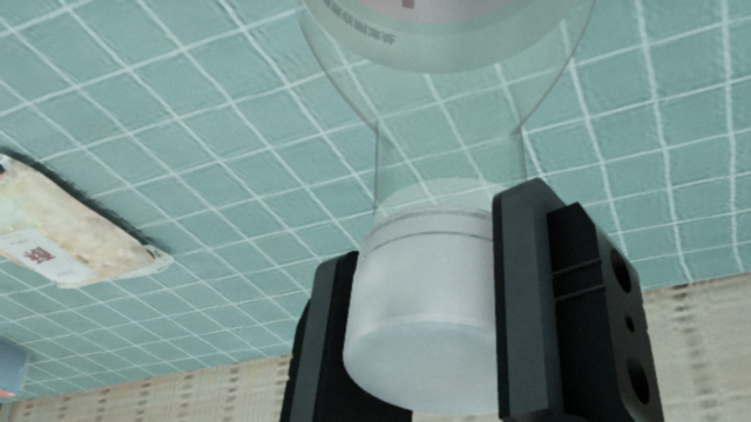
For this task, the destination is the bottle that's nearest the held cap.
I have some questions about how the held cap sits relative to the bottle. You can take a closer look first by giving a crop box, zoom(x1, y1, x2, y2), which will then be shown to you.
zoom(160, 32, 550, 422)
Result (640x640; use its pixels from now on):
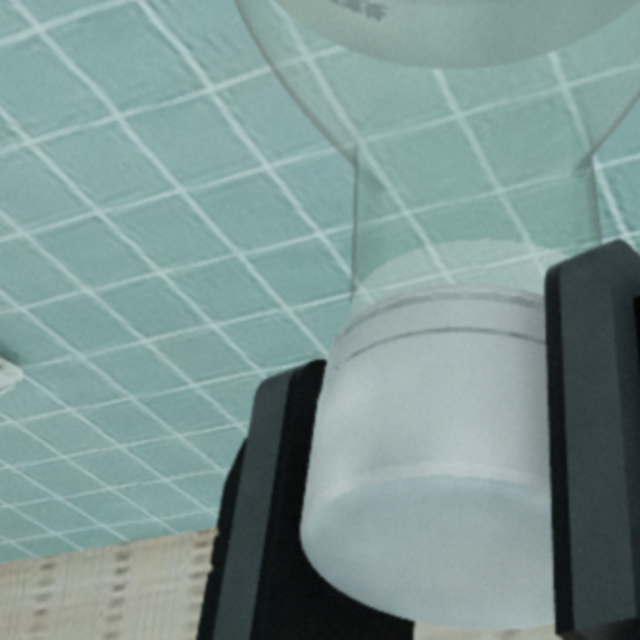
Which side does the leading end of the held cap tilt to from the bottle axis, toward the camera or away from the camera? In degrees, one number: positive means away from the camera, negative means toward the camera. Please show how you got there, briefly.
Leading end at x=474, y=378
20 mm back along its center line: x=464, y=554
If it were straight, that would be at x=481, y=564
The difference has a component of 8.7 px toward the camera
At about 3.86 px/mm, that's 8.7 / 3.86 = 2.3 mm
Its tail end leans asin(2.3 / 20) = 7° that way, so its leading end points away from the camera
Answer: 7
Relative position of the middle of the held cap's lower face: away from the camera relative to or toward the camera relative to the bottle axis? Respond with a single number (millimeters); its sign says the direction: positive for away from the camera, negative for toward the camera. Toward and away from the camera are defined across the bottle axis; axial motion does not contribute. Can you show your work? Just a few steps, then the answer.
Leading end at x=474, y=378, bottle at x=478, y=314
Gap along the axis ≈ 4.2 mm
Pushed straight on, it lands at x=473, y=344
Its miss has a component of 28.9 px away from the camera
Scale that way ≈ 5.07 px/mm
Offset = 28.9 / 5.07 = 5.7 mm
Answer: 5.7
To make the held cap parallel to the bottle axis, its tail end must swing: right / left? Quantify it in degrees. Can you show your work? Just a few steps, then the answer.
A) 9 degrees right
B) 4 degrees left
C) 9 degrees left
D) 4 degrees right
Leading end at x=474, y=378
20 mm back along its center line: x=464, y=554
If it were straight, that would be at x=481, y=564
The difference has a component of 16.5 px left
At about 10.78 px/mm, that's 16.5 / 10.78 = 1.5 mm
Its tail end leans asin(1.5 / 20) = 4° that way, so its leading end points right
Answer: D
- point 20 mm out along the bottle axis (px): x=485, y=498
